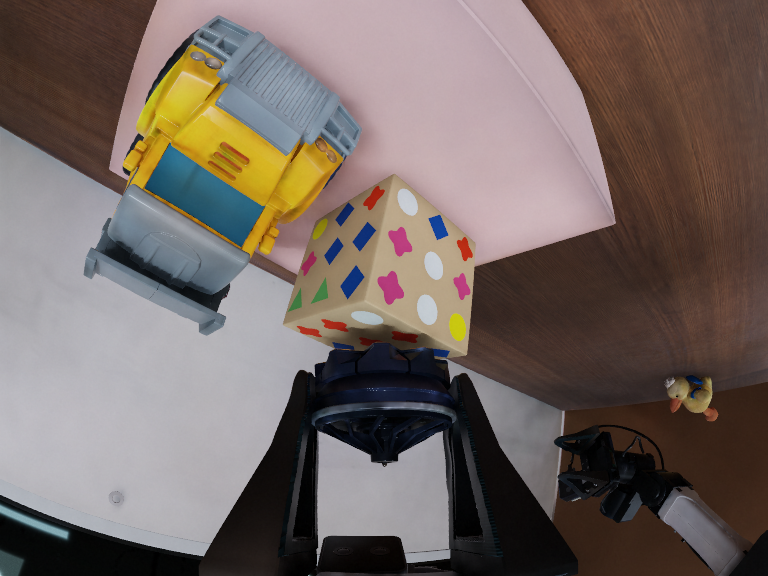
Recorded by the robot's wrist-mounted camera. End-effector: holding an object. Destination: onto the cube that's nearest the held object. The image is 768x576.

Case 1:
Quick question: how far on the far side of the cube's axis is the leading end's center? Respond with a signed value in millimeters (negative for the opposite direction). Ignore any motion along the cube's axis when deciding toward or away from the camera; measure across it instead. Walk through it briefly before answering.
Leading end at (381, 364), cube at (371, 343)
Gap along the axis ≈ 10.0 mm
Pushed straight on, it lands at (385, 339)
Its miss has a component of 6.1 px nearer to the camera
Scale that way ≈ 0.77 px/mm
Offset = 6.1 / 0.77 = 7.9 mm
So: -7.9

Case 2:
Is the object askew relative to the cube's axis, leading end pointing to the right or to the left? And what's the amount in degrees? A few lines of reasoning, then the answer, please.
Leading end at (381, 364)
30 mm back along its center line: (382, 443)
If it were straight, that would be at (365, 443)
The difference has a component of 16.4 px to the right
At about 2.84 px/mm, that's 16.4 / 2.84 = 5.8 mm
Its rear end leans asin(5.8 / 30) = 11° that way, so its leading end points to the left
So: Left, 11°

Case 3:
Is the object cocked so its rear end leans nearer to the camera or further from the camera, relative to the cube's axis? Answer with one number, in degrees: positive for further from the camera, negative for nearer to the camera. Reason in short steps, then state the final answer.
If it were straight, the object would be seen about 76° from end-on
It's seen about 70° from end-on
Its rear end leans 76 - 70 = 6° nearer to the camera, so its leading end points further from the camera
So: -6
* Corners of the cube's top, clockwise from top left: (280, 327), (364, 303), (467, 357), (375, 367)
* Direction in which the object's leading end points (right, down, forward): [-0.02, -0.85, 0.52]
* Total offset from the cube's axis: 9.5 mm
